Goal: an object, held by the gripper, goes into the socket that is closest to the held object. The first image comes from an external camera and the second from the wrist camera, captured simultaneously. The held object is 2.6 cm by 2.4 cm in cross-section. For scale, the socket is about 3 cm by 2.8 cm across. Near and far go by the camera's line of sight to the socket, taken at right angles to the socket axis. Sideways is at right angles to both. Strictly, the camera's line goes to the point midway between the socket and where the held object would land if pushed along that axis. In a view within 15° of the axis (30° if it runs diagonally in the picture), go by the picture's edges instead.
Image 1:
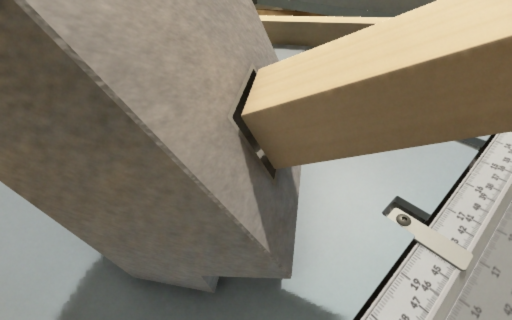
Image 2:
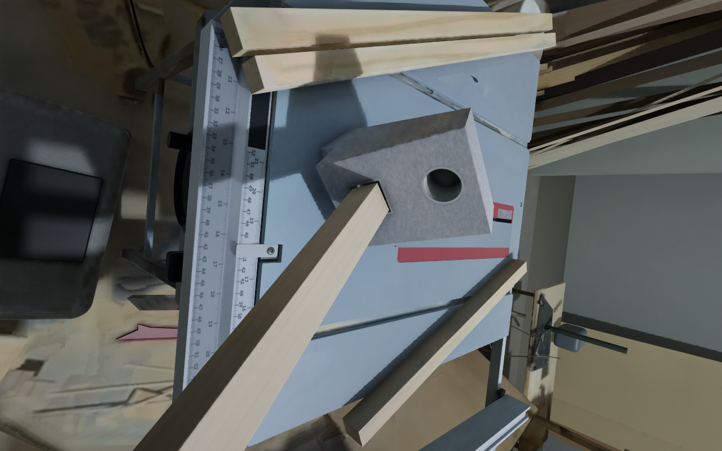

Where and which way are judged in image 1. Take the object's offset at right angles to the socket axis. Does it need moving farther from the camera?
Yes.

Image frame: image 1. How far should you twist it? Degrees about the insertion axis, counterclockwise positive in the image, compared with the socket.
-2

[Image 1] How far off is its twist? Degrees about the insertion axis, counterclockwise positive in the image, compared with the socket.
+2

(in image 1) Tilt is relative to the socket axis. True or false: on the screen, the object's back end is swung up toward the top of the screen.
False

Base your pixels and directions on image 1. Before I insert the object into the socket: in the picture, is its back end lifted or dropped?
Dropped

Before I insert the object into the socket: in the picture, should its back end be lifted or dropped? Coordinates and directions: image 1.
Lifted

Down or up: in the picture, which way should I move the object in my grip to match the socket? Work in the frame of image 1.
down
